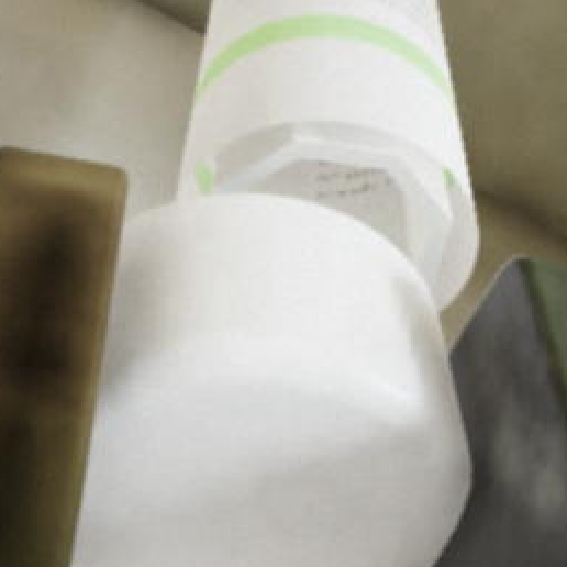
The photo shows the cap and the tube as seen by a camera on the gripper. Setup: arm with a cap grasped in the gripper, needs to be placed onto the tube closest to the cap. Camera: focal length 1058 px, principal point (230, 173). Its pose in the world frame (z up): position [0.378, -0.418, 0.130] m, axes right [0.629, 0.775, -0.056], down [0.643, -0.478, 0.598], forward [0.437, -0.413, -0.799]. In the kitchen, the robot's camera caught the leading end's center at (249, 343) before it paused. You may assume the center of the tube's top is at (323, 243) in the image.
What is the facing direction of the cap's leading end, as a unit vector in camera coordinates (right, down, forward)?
[0.01, -0.55, 0.84]

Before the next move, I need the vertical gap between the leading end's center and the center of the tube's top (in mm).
14 mm

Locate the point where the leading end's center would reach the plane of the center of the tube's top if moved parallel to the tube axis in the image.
(257, 205)

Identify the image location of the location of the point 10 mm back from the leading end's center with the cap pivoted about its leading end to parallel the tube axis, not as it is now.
(241, 470)

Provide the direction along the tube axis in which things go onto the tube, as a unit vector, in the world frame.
[0.00, 0.00, -1.00]

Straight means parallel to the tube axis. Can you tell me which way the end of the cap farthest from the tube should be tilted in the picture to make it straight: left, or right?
Left

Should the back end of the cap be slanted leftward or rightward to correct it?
It should be slanted leftward.

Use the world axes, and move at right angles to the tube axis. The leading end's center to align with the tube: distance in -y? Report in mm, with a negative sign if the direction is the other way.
-2

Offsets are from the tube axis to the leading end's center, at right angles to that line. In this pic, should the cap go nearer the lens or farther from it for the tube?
Farther

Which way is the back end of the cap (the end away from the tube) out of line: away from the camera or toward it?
Toward it

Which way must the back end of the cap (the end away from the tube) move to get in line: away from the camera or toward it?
Away from the camera

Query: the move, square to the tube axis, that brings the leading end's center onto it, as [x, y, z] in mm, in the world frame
[6.0, 1.8, 0.0]

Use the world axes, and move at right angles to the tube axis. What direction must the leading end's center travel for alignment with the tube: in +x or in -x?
+x

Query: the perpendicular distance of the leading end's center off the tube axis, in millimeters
6 mm
